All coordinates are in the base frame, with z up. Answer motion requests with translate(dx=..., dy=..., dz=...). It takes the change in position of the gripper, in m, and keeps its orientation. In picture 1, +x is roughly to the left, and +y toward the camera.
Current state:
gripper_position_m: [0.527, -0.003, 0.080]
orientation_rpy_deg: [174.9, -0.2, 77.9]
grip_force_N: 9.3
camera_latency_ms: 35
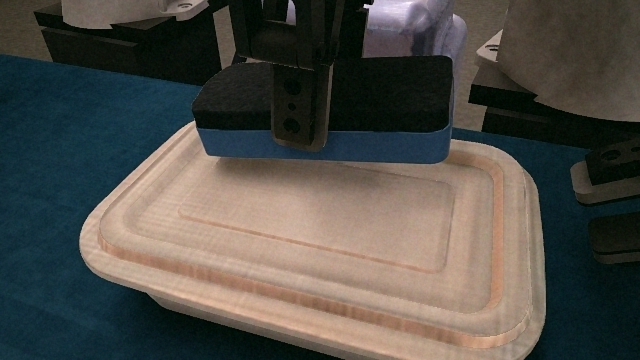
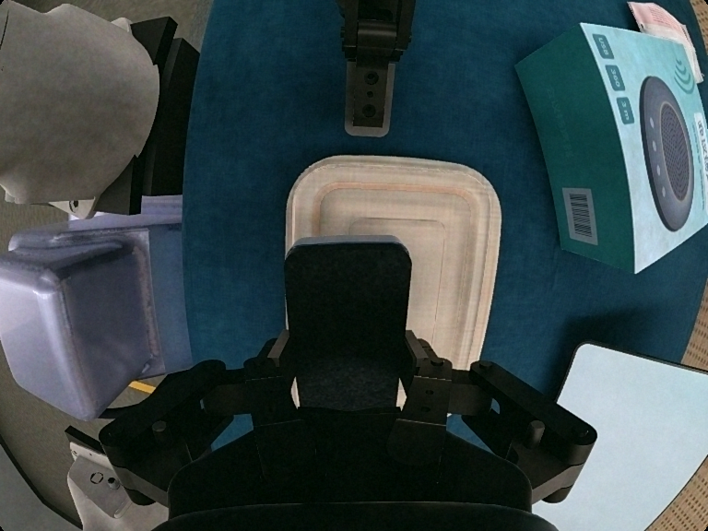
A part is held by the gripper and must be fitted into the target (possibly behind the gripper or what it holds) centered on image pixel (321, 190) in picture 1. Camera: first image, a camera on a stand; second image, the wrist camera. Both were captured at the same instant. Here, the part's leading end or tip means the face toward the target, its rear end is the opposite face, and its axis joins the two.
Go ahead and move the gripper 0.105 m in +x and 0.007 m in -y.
translate(dx=0.105, dy=-0.007, dz=0.000)

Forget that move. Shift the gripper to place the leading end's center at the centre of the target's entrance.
translate(dx=-0.001, dy=0.028, dz=-0.014)

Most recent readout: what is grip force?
9.3 N
